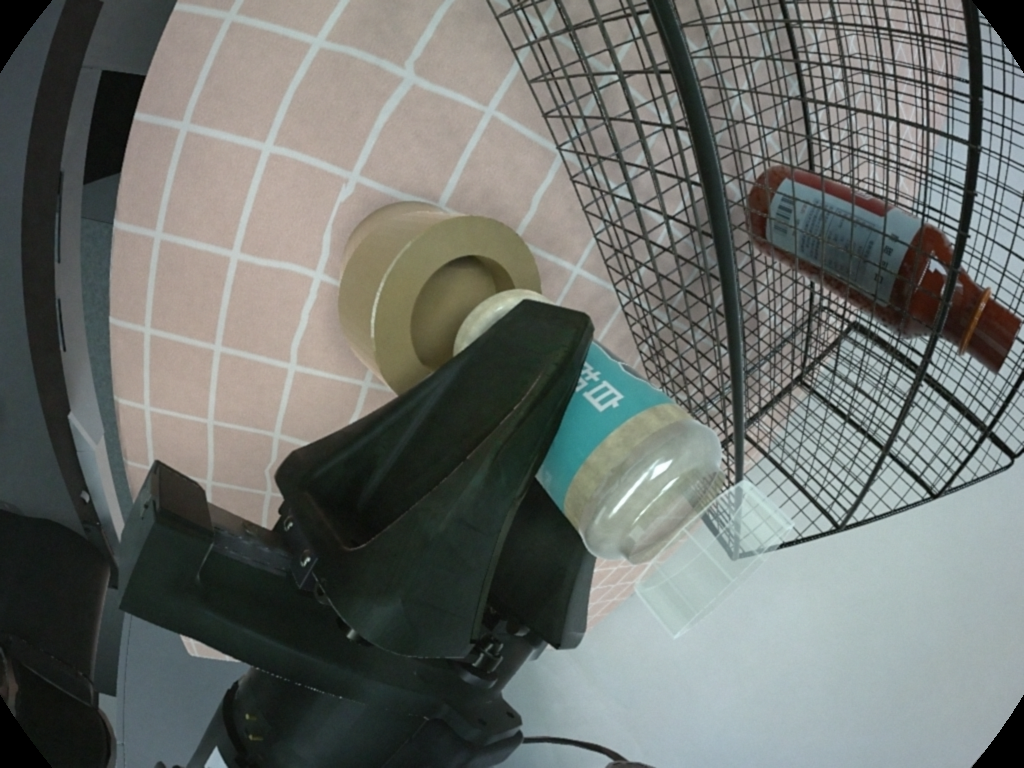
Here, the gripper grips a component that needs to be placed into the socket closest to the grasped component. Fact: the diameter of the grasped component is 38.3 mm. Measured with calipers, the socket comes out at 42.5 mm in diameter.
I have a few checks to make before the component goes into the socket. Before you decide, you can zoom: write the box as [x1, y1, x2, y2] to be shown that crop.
[360, 50, 990, 680]
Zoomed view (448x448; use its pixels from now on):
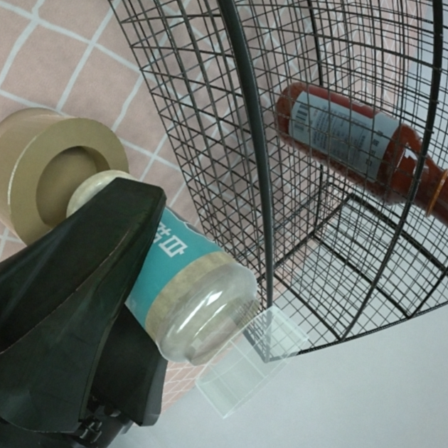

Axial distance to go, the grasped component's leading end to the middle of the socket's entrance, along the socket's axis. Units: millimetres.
10.9 mm

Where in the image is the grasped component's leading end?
[103, 207]

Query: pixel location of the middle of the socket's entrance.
[77, 191]

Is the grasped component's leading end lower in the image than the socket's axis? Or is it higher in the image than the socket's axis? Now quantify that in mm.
1.4 mm lower

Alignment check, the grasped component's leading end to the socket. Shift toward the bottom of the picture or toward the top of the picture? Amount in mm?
1.4 mm up

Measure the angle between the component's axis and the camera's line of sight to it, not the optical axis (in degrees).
40

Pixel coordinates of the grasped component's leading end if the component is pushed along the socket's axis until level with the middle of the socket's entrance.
[89, 200]

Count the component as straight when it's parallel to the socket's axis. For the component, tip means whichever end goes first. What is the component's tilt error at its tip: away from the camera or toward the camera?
The tip is off by 5° away from the camera.

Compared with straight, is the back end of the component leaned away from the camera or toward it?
Toward the camera

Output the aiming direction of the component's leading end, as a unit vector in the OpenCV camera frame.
[-0.47, -0.54, 0.70]

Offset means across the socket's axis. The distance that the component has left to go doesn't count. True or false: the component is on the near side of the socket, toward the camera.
False

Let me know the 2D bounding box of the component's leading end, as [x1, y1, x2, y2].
[65, 169, 137, 241]

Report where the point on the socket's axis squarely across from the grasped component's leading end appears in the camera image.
[91, 197]

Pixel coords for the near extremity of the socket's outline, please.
[40, 174]
